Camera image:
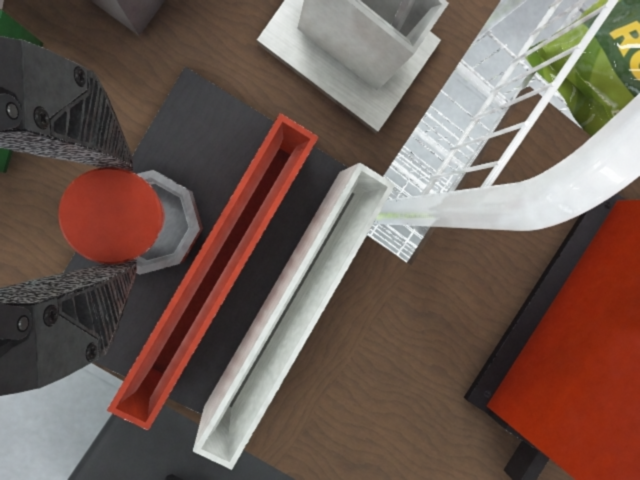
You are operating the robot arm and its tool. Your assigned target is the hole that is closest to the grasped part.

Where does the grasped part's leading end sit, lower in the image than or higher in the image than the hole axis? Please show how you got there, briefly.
Leading end at [130, 215], hole at [146, 222]
Gap along the axis ≈ 30.8 mm
Pushed straight in, it lands at [145, 215]
Its miss has a component of 7.1 px up in the image
Scale that way ≈ 1.81 px/mm
Offset = 7.1 / 1.81 = 3.9 mm
Answer: higher

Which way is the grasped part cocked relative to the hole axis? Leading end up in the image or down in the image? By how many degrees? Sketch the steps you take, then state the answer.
Leading end at [130, 215]
30 mm back along its center line: [113, 215]
If it were straight, that would be at [111, 216]
The difference has a component of 0.1 px up in the image
At about 2.39 px/mm, that's 0.1 / 2.39 = 0.0 mm
Its back end leans asin(0.0 / 30) = 0° that way
Answer: 0°
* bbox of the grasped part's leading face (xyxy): [94, 182, 165, 248]
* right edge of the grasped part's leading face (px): [165, 215]
